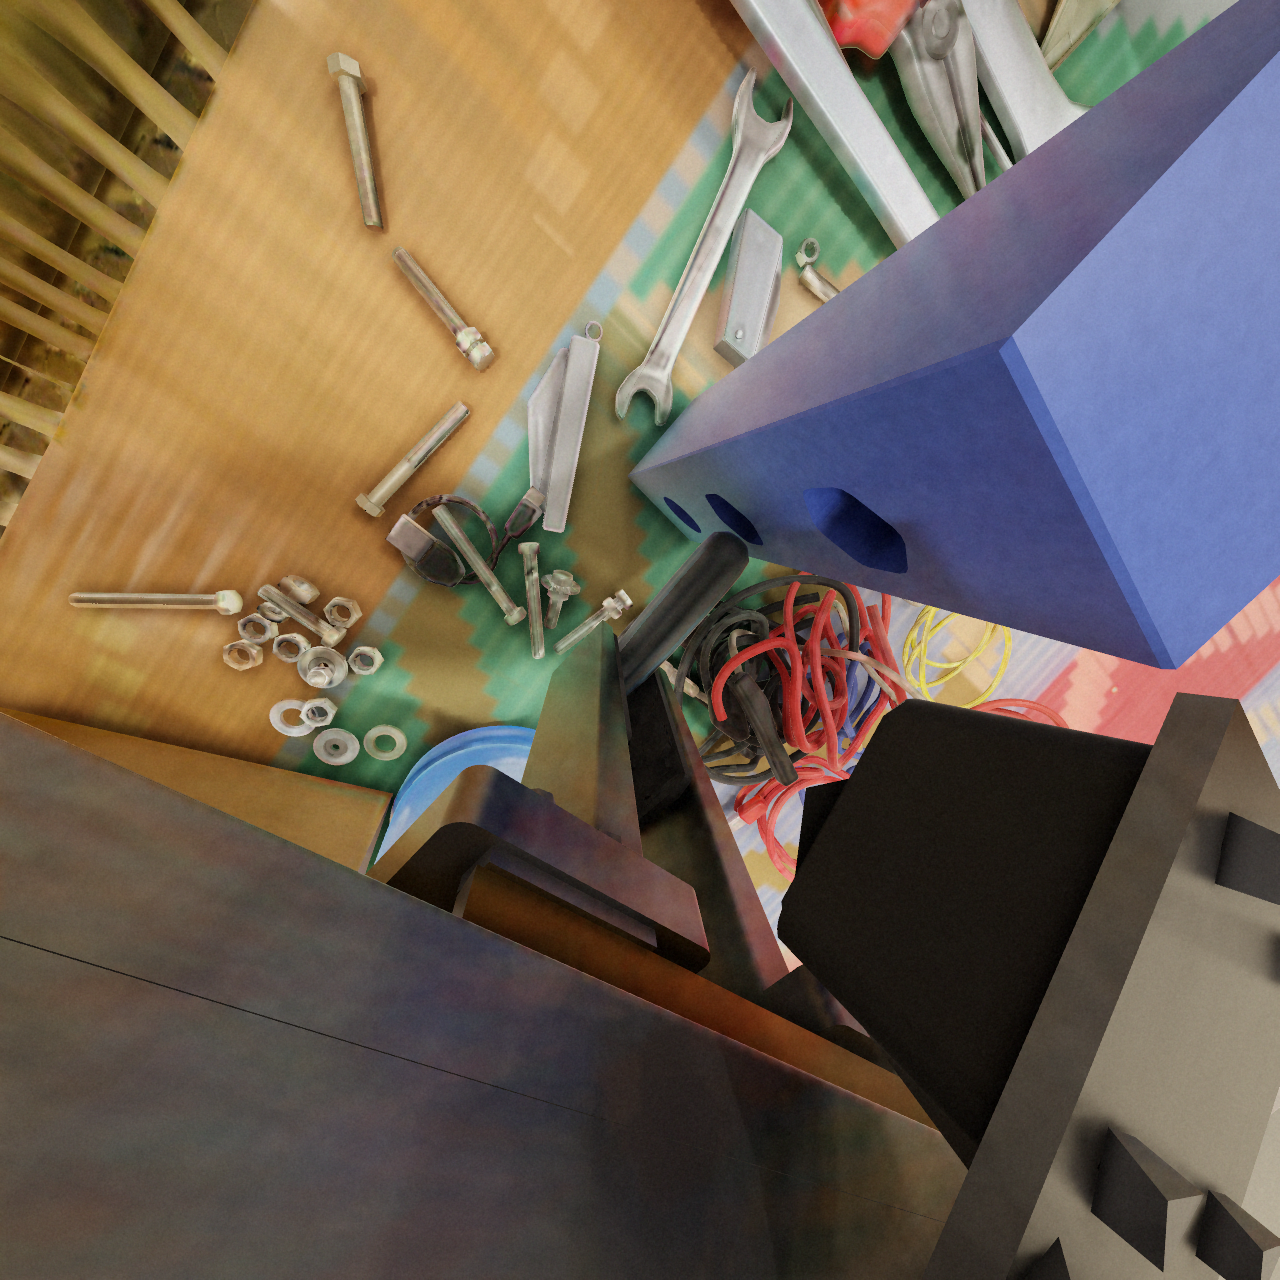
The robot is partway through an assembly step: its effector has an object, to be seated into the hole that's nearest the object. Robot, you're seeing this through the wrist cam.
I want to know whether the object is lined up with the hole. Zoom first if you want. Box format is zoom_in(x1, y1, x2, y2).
zoom_in(570, 410, 860, 700)
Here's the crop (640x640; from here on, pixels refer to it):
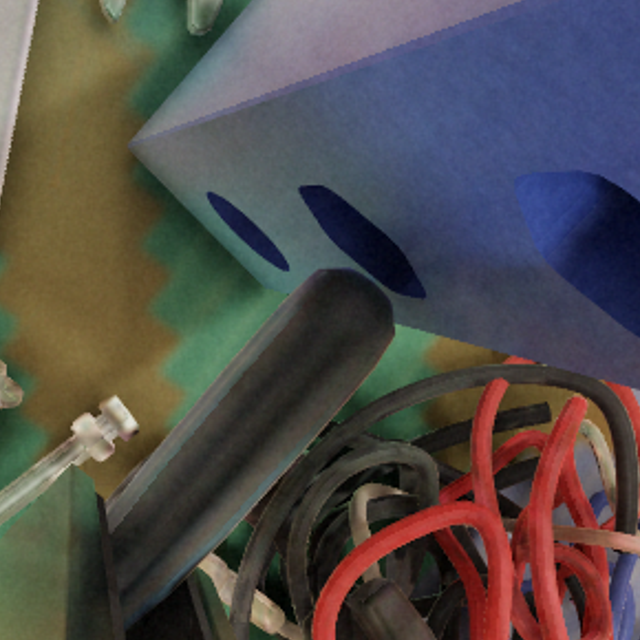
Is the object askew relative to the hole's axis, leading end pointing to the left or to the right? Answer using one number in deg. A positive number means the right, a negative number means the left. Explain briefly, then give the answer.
Leading end at (370, 285)
30 mm back along its center line: (217, 463)
If it were straight, that would be at (212, 459)
The difference has a component of 6.7 px to the right
At about 7.65 px/mm, that's 6.7 / 7.65 = 0.9 mm
Its rear end leans asin(0.9 / 30) = 2° that way, so its leading end points to the left
Final answer: -2
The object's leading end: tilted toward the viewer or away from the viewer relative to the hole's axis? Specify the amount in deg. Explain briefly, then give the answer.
If it were straight, the object would be seen about 77° from end-on
It's seen about 75° from end-on
Its rear end leans 77 - 75 = 2° toward the viewer, so its leading end points away from the viewer
Final answer: Away, 2 degrees
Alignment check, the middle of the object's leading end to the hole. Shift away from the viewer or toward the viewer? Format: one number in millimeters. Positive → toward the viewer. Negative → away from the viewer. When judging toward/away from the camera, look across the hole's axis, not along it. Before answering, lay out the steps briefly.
Leading end at (370, 285), hole at (361, 242)
Gap along the axis ≈ 2.3 mm
Pushed straight in, it lands at (382, 272)
Its miss has a component of 7.5 px away from the viewer
Scale that way ≈ 2.0 px/mm
Offset = 7.5 / 2.0 = 3.8 mm
Final answer: +3.8
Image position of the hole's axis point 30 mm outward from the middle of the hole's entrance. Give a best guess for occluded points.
(198, 422)
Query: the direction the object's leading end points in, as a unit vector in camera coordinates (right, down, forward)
[0.65, -0.76, -0.06]
